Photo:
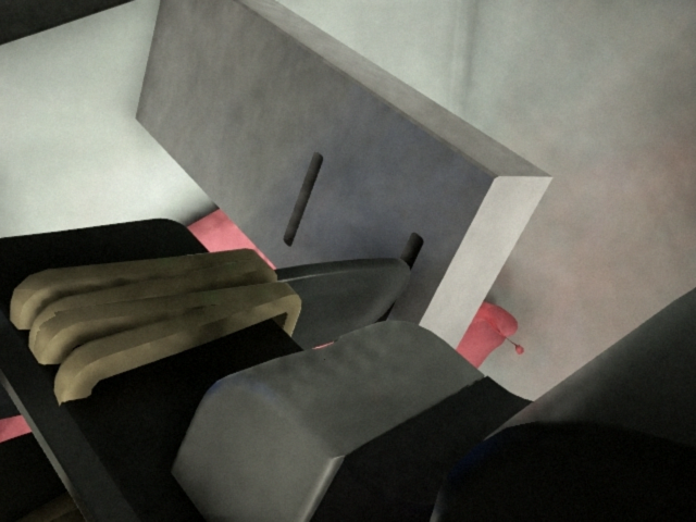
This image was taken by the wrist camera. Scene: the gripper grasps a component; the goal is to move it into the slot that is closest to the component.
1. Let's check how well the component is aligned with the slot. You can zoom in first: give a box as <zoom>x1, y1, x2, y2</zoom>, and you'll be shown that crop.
<zoom>270, 160, 510, 400</zoom>
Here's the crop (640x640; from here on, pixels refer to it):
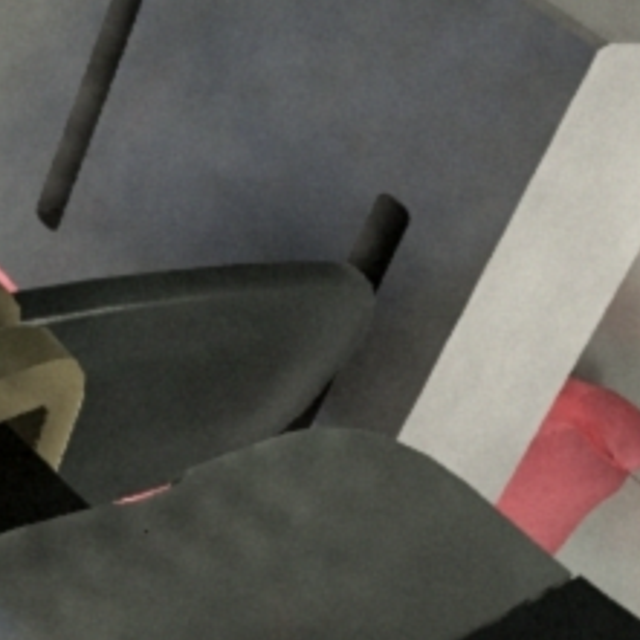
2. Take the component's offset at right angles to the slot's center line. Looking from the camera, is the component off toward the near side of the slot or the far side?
Near side
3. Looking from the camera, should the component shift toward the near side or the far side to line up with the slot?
Far side
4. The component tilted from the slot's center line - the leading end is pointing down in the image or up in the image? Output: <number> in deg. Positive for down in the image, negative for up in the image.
0
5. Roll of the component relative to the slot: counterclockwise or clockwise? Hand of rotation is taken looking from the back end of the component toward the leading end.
Clockwise
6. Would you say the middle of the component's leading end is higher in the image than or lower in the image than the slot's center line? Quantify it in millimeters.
Lower, 1.5 mm
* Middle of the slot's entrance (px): (333, 334)
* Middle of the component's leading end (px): (331, 359)
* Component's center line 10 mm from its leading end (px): (218, 381)
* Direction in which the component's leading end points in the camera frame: [0.70, -0.09, 0.70]
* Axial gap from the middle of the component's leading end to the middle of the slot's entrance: 1.4 mm
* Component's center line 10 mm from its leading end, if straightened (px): (216, 380)
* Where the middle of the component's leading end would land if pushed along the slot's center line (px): (345, 356)
